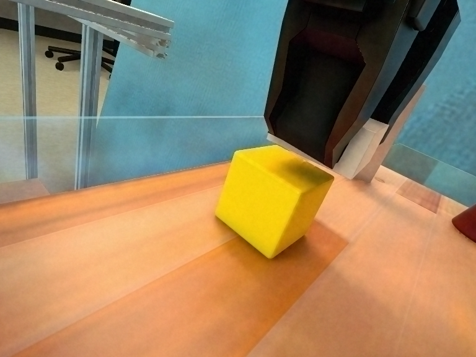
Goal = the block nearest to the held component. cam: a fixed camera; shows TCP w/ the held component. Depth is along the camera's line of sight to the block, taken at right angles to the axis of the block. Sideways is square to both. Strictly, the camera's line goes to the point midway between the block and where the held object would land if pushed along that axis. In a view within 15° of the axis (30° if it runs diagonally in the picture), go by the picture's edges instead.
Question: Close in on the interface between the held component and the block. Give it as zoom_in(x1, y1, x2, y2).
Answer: zoom_in(210, 70, 450, 310)
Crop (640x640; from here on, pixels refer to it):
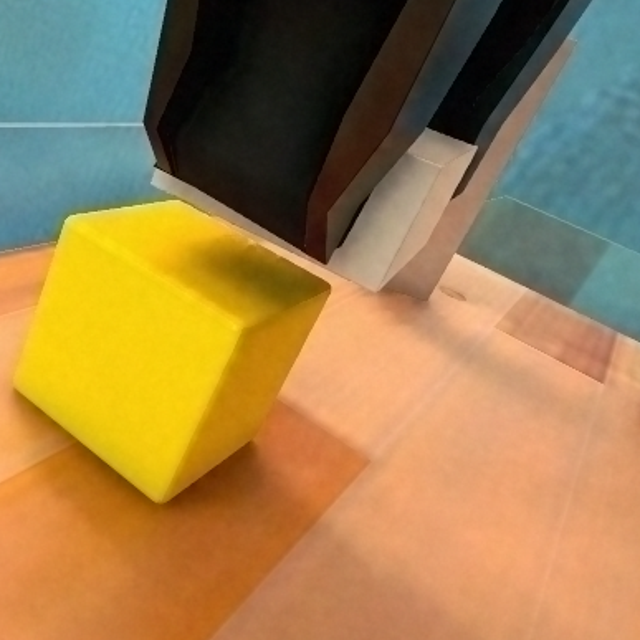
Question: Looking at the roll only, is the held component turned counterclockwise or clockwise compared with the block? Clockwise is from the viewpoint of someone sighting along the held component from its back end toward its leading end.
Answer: counterclockwise
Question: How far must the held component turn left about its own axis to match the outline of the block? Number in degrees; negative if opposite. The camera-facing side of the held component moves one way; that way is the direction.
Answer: 5
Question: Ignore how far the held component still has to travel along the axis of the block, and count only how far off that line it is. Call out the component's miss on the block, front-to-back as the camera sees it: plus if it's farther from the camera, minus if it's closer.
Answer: -2.0 mm
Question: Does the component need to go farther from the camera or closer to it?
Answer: Farther from the camera, by 2.0 mm.
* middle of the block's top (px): x=205, y=250
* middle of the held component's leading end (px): x=294, y=217
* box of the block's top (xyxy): [61, 196, 338, 328]
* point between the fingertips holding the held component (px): x=301, y=208
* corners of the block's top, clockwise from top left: x=61, y=212, x=176, y=196, x=338, y=284, x=247, y=328
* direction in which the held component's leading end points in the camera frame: [-0.27, 0.86, 0.43]
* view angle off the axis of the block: 71°
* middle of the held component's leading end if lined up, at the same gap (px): x=232, y=187
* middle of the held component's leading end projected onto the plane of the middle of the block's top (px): x=264, y=280
